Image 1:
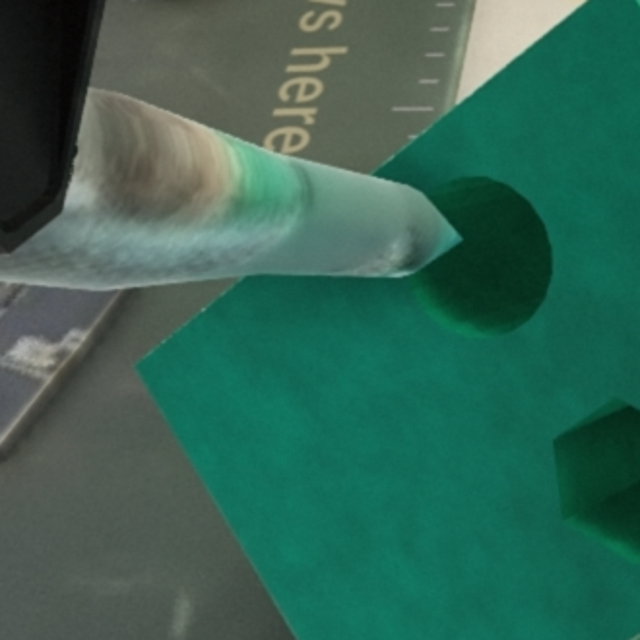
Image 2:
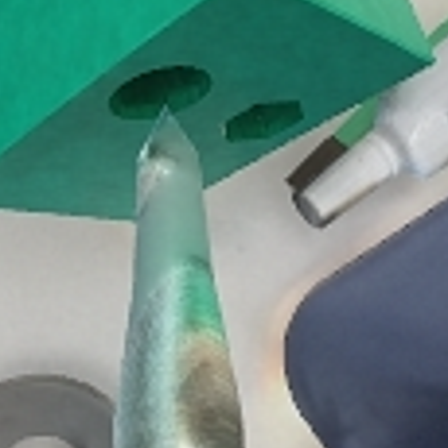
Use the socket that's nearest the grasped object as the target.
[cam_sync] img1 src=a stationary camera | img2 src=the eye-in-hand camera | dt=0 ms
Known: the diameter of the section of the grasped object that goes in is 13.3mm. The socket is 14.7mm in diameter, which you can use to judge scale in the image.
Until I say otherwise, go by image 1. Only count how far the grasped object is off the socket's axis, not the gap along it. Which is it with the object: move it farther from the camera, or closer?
Move it farther from the camera, 0.7 mm.
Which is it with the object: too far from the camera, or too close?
Too close to the camera, 0.7 mm.
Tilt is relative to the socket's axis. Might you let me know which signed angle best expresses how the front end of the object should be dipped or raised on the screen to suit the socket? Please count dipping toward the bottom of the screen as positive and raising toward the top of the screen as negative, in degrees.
-13°
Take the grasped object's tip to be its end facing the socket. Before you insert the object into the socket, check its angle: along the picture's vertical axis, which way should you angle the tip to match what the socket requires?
Up
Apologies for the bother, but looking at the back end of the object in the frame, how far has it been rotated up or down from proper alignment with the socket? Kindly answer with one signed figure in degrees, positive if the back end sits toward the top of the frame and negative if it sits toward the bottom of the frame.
+13°
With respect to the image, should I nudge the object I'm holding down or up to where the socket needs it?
down
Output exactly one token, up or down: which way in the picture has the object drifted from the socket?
up
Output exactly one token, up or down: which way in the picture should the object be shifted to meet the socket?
down
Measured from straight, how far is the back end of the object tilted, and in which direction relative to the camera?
8°, away from the camera
